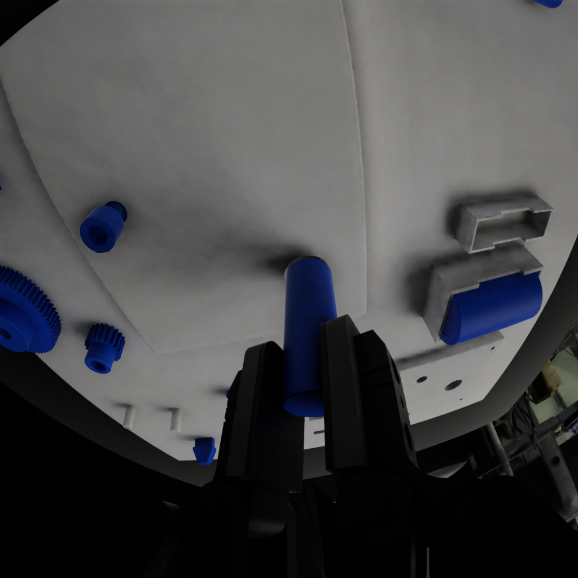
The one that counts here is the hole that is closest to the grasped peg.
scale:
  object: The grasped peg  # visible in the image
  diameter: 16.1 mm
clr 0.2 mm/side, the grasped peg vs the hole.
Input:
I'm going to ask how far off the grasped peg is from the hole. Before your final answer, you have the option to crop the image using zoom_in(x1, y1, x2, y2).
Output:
zoom_in(180, 240, 410, 470)
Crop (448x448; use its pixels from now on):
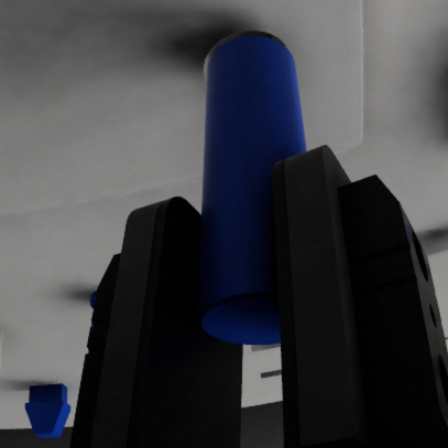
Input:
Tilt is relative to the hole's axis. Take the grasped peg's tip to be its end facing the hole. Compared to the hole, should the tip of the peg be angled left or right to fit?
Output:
Left.
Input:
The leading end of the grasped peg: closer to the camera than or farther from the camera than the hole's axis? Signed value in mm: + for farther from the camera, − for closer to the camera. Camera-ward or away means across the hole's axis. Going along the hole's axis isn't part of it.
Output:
-4.1
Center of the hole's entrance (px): (247, 66)
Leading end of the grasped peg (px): (251, 69)
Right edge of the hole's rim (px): (289, 56)
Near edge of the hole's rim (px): (239, 32)
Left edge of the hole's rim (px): (205, 76)
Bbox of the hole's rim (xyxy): [204, 31, 290, 98]
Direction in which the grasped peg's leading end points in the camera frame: [0.02, -0.69, 0.73]
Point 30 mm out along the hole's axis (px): (275, 186)
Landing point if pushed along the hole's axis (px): (246, 49)
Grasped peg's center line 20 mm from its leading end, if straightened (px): (271, 149)
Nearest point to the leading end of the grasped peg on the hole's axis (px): (252, 86)
